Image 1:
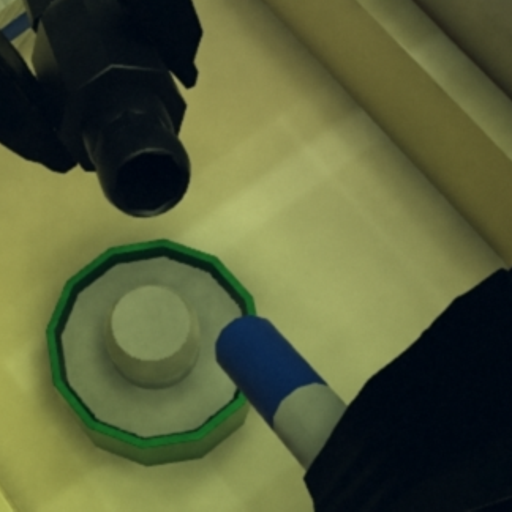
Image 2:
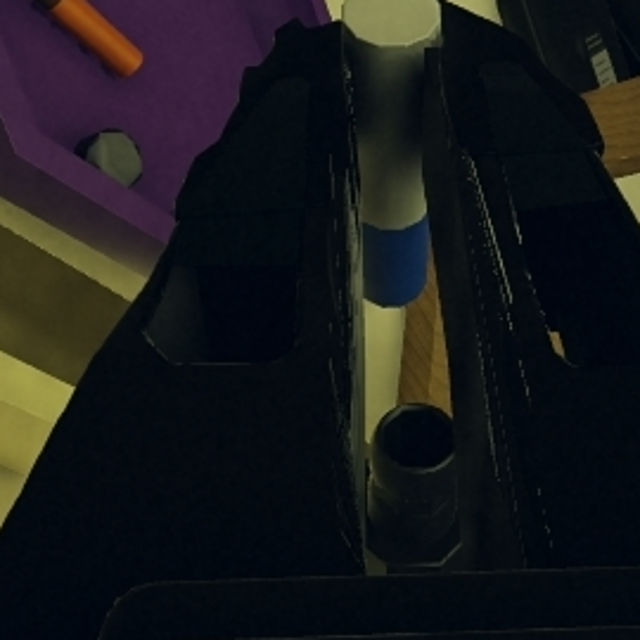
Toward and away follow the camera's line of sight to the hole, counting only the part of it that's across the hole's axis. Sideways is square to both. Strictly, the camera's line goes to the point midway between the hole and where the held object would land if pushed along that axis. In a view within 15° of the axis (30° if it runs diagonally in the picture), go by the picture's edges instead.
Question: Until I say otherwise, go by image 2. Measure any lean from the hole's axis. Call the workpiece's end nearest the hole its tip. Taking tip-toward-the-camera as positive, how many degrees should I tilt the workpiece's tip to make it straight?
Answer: 11 degrees
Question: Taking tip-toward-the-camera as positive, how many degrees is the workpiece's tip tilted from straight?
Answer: -11 degrees
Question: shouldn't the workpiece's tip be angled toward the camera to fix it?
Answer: yes
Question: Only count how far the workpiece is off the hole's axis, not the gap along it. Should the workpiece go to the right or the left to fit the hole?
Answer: It should go to the right.
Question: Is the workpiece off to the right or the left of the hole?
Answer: It's off to the left.
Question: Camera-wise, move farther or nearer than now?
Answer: Farther
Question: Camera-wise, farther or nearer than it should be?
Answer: Nearer
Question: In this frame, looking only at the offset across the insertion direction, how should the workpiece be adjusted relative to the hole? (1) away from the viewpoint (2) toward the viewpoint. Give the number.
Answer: 1
